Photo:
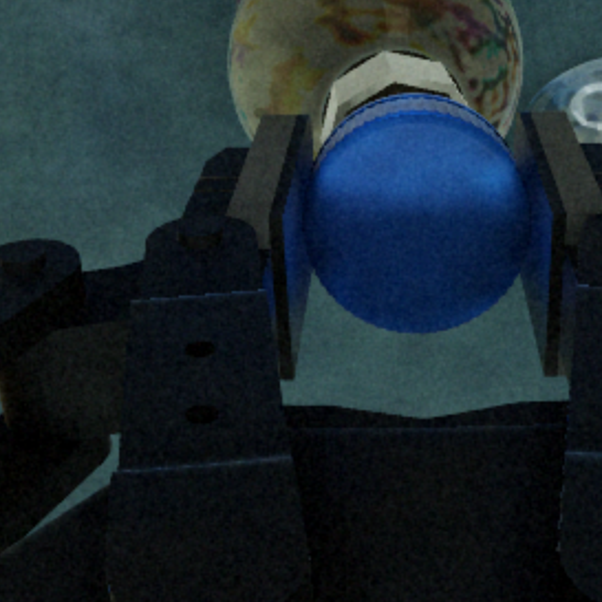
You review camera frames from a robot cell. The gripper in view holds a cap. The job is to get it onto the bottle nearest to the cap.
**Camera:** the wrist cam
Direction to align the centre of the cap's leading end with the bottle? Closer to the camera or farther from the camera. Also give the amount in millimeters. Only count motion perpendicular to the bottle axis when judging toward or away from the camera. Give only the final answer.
closer, 2.7 mm
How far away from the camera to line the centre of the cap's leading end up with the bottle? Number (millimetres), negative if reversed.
-2.7
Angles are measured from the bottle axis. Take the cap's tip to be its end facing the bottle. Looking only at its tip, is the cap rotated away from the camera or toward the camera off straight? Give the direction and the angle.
Away from the camera, 11°
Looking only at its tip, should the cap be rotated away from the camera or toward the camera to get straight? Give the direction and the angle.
Toward the camera, 11°
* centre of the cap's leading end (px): [414, 199]
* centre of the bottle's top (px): [404, 151]
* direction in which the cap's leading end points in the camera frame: [-0.04, -0.12, 0.99]
